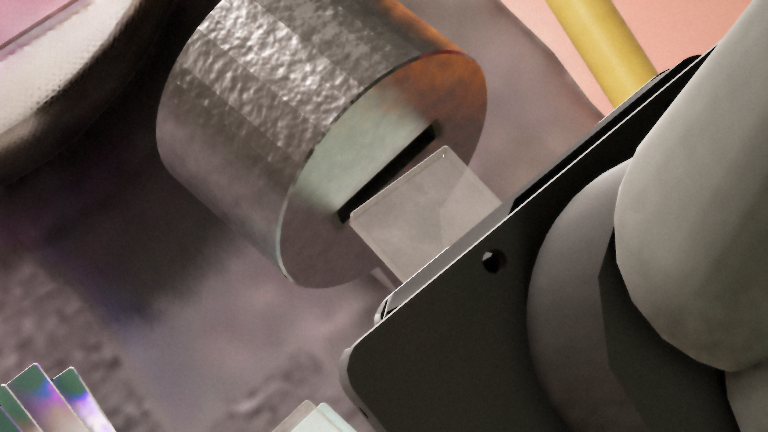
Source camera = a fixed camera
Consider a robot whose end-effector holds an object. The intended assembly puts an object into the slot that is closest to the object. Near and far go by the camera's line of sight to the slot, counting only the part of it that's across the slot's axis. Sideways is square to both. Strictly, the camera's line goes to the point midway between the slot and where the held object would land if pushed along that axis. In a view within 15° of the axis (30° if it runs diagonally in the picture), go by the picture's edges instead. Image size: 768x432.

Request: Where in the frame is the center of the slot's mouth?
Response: (387, 174)

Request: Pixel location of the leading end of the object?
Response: (397, 183)

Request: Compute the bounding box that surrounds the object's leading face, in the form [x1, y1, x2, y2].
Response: [347, 143, 446, 223]

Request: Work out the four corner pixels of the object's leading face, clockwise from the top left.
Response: (348, 213), (446, 143), (444, 153), (347, 223)

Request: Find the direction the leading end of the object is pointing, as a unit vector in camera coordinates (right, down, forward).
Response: [-0.65, -0.70, 0.31]

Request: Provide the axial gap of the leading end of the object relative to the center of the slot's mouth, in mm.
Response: 3.7 mm

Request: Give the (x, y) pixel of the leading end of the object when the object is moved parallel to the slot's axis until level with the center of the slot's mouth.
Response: (386, 174)

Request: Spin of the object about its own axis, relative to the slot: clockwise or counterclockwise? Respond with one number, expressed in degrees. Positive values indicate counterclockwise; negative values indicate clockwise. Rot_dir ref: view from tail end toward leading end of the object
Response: -9

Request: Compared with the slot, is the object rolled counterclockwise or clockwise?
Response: clockwise

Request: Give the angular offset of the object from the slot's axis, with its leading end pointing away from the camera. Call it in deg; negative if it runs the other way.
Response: -10

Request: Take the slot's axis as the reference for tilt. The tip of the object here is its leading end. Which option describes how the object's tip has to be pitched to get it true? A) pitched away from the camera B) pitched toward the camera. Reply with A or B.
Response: A
